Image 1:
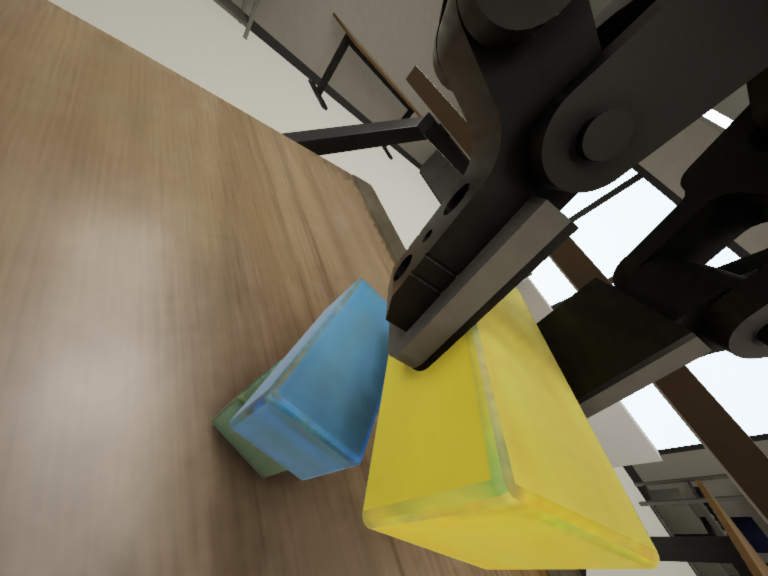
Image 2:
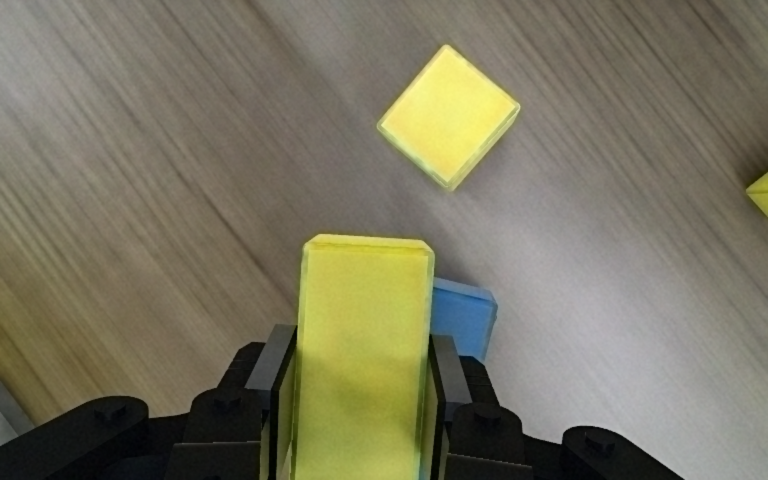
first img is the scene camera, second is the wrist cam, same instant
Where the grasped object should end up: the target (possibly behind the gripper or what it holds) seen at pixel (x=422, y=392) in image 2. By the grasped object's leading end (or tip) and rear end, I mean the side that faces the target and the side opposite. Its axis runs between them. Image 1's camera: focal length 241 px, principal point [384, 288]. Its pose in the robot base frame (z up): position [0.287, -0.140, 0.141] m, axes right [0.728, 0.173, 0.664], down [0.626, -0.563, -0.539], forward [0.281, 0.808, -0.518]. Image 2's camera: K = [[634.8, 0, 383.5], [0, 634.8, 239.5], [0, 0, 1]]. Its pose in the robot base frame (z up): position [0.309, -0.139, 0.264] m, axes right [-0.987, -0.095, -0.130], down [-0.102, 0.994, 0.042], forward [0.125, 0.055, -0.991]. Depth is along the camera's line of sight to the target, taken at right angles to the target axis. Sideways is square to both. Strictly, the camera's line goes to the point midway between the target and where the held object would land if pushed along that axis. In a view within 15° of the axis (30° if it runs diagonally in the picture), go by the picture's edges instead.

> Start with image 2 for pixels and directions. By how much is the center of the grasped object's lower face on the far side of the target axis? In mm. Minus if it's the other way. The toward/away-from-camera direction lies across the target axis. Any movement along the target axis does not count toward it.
-7
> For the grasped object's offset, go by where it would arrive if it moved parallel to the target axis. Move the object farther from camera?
Yes
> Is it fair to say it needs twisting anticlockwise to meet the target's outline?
No
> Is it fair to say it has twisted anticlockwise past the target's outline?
Yes
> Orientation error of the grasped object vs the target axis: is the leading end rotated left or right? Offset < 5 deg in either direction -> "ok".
Left
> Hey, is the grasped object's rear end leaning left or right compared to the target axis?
Right
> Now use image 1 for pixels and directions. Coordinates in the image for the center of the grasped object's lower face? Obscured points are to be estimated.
[428, 390]
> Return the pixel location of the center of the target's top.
[362, 345]
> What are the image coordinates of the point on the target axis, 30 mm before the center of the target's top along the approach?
[430, 298]
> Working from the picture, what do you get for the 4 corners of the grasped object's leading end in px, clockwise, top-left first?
[396, 297], [456, 335], [489, 572], [358, 525]
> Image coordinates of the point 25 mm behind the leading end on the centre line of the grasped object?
[501, 345]
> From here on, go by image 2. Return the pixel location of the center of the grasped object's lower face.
[363, 351]
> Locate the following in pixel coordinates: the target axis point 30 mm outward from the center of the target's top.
[414, 427]
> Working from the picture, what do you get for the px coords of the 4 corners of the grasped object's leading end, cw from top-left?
[315, 232], [426, 240], [409, 467], [300, 460]
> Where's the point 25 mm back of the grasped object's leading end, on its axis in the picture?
[361, 378]
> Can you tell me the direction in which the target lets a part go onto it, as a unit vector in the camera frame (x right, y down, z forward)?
[0.13, -0.04, 0.99]
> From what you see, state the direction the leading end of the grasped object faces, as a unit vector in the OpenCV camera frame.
[-0.01, -0.07, 1.00]
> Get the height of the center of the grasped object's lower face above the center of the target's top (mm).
15 mm
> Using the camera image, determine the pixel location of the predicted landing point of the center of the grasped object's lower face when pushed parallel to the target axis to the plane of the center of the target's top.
[371, 340]
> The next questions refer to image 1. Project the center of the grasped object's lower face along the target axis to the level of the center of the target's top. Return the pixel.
[391, 406]
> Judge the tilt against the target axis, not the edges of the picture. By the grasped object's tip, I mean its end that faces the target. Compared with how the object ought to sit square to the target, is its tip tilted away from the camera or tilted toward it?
Away from the camera
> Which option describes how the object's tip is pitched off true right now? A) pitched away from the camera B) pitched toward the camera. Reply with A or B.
A
